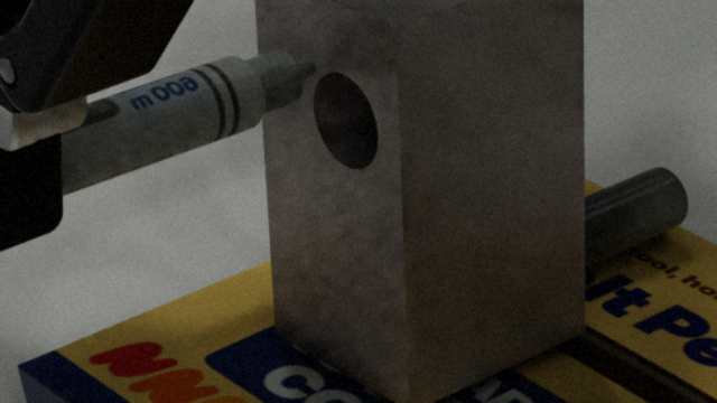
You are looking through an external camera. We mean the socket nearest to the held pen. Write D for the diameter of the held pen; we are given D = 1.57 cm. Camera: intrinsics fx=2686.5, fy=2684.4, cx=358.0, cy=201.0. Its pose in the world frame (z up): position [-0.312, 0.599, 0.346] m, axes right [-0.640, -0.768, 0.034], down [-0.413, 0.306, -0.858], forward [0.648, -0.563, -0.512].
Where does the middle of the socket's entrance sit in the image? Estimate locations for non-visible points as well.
[345, 121]
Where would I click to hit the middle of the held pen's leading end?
[314, 66]
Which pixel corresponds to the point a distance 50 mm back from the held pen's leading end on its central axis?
[121, 133]
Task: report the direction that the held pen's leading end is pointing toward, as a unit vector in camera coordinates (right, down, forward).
[0.76, -0.29, 0.58]
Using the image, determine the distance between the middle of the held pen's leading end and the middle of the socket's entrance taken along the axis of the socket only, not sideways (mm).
1.6 mm
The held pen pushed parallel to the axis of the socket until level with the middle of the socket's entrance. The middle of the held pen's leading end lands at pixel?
[320, 64]
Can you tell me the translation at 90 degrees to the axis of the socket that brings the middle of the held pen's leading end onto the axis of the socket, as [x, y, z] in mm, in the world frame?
[-8.8, 0.0, -9.7]
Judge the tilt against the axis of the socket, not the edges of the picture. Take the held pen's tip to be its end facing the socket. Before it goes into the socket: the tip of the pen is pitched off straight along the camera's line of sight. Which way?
Away from the lens
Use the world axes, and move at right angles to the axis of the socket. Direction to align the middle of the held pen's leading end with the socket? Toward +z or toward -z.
-z
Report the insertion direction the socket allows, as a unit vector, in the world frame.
[0.00, -1.00, 0.00]
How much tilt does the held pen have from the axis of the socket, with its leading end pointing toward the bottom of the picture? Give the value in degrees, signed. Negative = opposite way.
0
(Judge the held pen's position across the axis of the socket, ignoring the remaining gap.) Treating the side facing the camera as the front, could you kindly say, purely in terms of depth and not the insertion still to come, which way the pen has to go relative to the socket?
Toward the front
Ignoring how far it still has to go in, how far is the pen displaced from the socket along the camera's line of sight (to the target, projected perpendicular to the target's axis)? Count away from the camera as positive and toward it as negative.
+1.6 mm
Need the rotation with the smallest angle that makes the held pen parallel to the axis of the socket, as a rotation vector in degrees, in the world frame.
[-1, 0, -1]
